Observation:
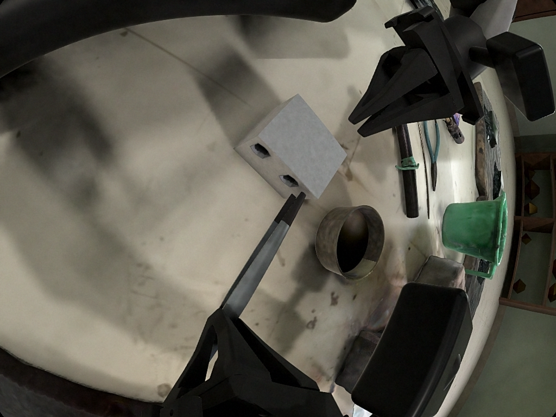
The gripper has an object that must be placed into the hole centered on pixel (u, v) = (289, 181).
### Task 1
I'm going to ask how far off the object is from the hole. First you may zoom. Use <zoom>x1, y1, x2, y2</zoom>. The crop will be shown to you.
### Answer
<zoom>220, 140, 330, 250</zoom>
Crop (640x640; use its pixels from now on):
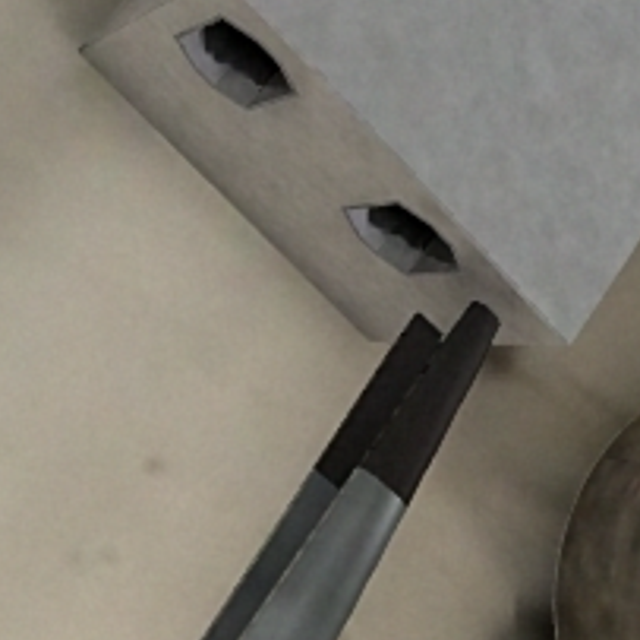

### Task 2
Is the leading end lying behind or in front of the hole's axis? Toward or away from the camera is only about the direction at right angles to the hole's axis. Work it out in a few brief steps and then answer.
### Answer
Leading end at (457, 318), hole at (402, 240)
Gap along the axis ≈ 4.0 mm
Pushed straight in, it lands at (472, 297)
Its miss has a component of 4.9 px away from the viewer
Scale that way ≈ 2.71 px/mm
Offset = 4.9 / 2.71 = 1.8 mm
=> Behind

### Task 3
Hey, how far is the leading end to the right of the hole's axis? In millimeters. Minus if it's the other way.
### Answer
12.9

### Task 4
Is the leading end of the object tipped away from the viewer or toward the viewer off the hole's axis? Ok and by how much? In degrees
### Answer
Away, 6°

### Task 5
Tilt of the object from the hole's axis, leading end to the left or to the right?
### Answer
Left

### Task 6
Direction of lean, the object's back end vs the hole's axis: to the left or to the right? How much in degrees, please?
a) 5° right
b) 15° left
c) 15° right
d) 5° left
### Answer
a

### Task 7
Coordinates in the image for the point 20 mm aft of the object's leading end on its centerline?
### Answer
(392, 429)

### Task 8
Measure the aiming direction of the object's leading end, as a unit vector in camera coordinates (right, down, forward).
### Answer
[0.48, -0.79, 0.38]

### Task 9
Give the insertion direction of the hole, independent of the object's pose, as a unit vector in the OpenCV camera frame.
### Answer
[0.57, -0.77, 0.28]
